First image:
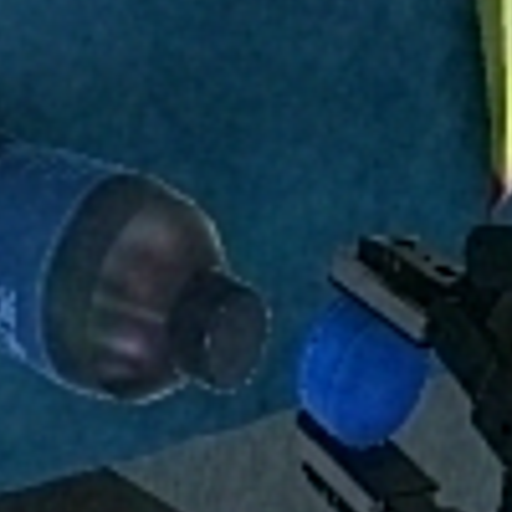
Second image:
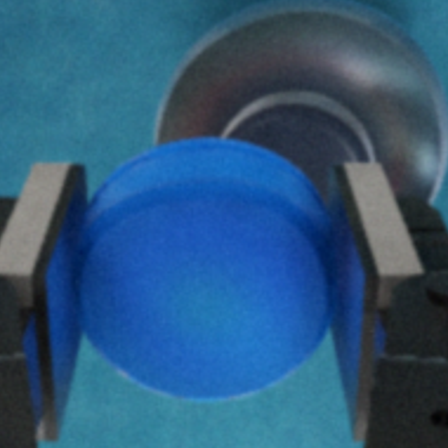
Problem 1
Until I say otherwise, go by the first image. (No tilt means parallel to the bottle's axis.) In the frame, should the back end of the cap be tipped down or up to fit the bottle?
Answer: up
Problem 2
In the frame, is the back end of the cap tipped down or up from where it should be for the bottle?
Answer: down
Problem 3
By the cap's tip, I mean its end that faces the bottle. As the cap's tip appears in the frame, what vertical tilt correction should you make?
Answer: Tip tilted down
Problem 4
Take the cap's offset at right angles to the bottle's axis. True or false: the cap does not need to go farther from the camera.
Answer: False
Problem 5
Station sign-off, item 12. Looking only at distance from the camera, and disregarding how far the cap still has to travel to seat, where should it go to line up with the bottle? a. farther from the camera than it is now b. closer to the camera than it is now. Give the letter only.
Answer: a
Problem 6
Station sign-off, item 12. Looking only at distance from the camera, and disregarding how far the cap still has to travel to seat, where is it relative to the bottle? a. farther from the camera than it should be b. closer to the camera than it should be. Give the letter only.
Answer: b
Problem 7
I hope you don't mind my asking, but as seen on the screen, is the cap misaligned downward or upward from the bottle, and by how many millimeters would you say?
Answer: Upward, 8.5 mm
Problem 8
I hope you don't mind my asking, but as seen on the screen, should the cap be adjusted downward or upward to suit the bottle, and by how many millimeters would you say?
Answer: Downward, 8.5 mm
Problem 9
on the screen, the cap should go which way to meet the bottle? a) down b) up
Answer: a
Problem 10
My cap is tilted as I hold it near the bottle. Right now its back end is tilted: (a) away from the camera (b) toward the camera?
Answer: b
